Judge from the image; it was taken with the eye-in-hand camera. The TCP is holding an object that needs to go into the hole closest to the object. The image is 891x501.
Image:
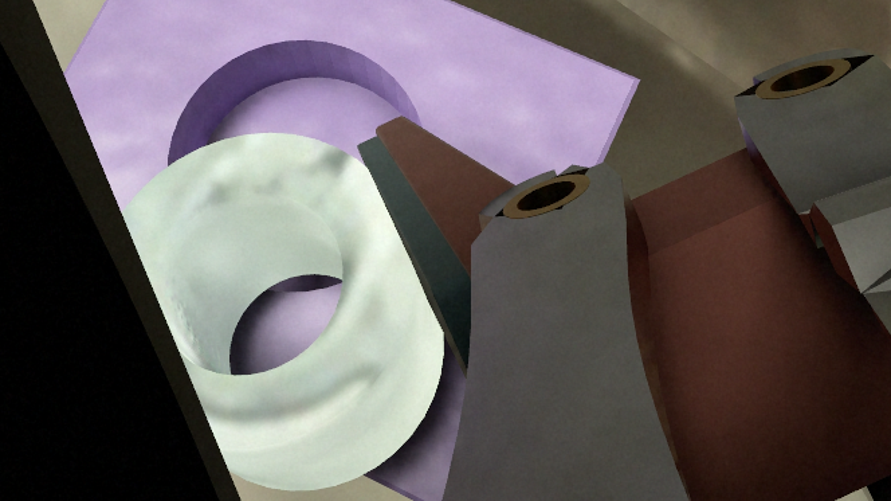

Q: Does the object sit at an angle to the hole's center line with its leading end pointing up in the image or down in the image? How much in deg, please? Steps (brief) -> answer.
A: Leading end at (306, 349)
20 mm back along its center line: (266, 301)
If it were straight, that would be at (283, 331)
The difference has a component of 30.1 px up in the image
At about 8.36 px/mm, that's 30.1 / 8.36 = 3.6 mm
Its rear end leans asin(3.6 / 20) = 10° that way, so its leading end points down in the image
Final answer: 10° down

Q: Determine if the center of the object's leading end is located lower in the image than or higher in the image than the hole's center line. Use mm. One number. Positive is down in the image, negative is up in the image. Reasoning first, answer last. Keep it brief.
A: Leading end at (306, 349), hole at (296, 162)
Gap along the axis ≈ 11.2 mm
Pushed straight in, it lands at (316, 357)
Its miss has a component of 195.4 px down in the image
Scale that way ≈ 6.49 px/mm
Offset = 195.4 / 6.49 = 30.1 mm
Final answer: 30.1

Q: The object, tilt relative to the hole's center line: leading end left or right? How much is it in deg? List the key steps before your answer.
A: Leading end at (306, 349)
20 mm back along its center line: (266, 301)
If it were straight, that would be at (283, 331)
The difference has a component of 18.4 px left
At about 8.31 px/mm, that's 18.4 / 8.31 = 2.2 mm
Its rear end leans asin(2.2 / 20) = 6° that way, so its leading end points right
Final answer: 6° right

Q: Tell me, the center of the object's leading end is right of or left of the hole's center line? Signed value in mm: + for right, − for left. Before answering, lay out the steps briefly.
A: Leading end at (306, 349), hole at (296, 162)
Gap along the axis ≈ 11.2 mm
Pushed straight in, it lands at (316, 357)
Its miss has a component of 24.1 px right
Scale that way ≈ 6.56 px/mm
Offset = 24.1 / 6.56 = 3.7 mm
Final answer: 3.7

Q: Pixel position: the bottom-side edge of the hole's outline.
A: (293, 292)

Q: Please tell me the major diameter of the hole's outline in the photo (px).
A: 263

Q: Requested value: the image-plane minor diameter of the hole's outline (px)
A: 248

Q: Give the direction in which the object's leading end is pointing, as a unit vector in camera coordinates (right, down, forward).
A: [0.17, 0.41, 0.90]

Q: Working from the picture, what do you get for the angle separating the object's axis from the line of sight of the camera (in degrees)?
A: 22
